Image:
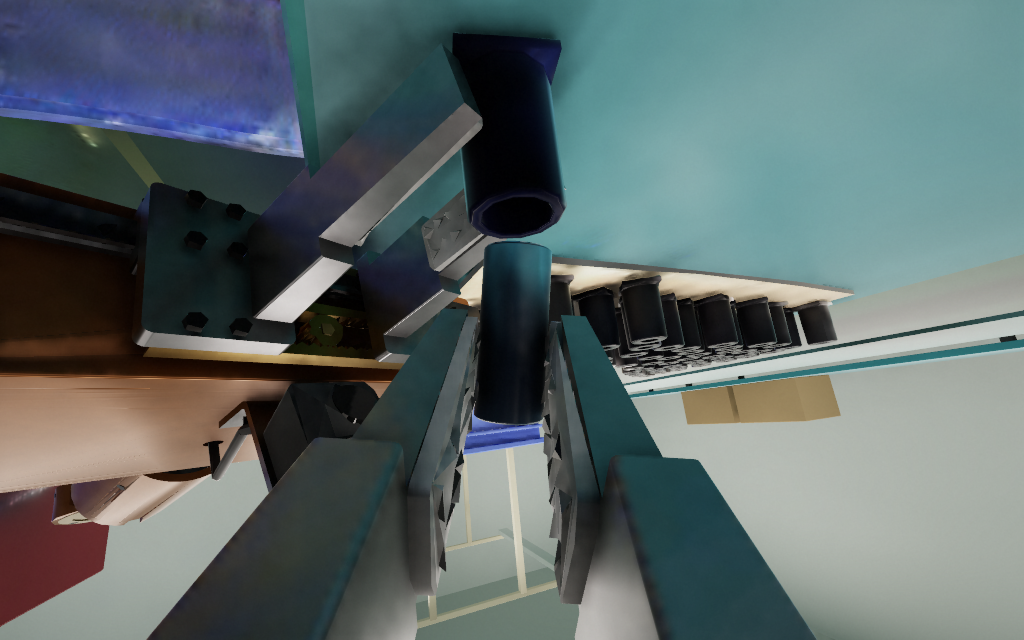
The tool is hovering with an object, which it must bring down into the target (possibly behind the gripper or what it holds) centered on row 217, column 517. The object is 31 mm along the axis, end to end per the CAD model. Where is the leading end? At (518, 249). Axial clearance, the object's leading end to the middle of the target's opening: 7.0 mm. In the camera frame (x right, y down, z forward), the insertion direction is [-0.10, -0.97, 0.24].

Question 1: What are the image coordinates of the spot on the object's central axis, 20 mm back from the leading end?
(512, 357)
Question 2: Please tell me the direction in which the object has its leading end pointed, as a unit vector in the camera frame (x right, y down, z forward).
[0.06, -1.00, 0.06]
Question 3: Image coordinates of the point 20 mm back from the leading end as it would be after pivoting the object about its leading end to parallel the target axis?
(530, 355)
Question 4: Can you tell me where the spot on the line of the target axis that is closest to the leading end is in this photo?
(521, 251)
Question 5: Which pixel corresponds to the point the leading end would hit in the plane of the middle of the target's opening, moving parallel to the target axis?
(514, 215)
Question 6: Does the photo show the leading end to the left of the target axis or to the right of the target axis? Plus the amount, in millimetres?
left, 0.5 mm
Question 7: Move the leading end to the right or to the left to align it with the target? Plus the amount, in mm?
right, 0.5 mm
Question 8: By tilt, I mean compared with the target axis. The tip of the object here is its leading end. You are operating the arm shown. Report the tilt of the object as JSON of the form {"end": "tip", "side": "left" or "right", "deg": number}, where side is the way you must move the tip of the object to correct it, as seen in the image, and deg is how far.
{"end": "tip", "side": "left", "deg": 10}
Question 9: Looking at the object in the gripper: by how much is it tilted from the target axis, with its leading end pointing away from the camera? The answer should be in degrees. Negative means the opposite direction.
-10
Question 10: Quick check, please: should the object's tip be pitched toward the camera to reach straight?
No
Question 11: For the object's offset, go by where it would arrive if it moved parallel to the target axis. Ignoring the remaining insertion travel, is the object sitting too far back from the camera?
No.
